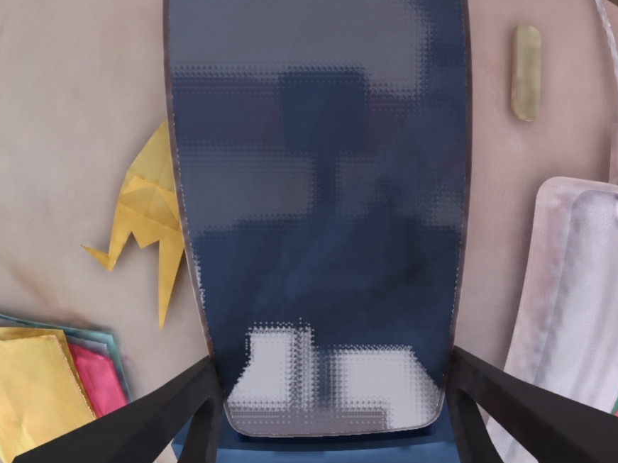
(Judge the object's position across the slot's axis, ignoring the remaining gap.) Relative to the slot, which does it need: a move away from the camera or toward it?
away
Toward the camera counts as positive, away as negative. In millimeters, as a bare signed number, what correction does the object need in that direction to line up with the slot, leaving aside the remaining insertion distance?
-2.1
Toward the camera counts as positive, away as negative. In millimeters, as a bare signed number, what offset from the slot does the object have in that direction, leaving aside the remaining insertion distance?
2.1
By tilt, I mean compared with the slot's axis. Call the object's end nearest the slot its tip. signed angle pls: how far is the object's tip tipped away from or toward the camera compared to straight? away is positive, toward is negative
+4°
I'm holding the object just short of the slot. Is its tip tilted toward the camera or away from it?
Away from the camera.
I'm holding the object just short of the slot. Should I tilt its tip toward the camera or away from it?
Toward the camera.
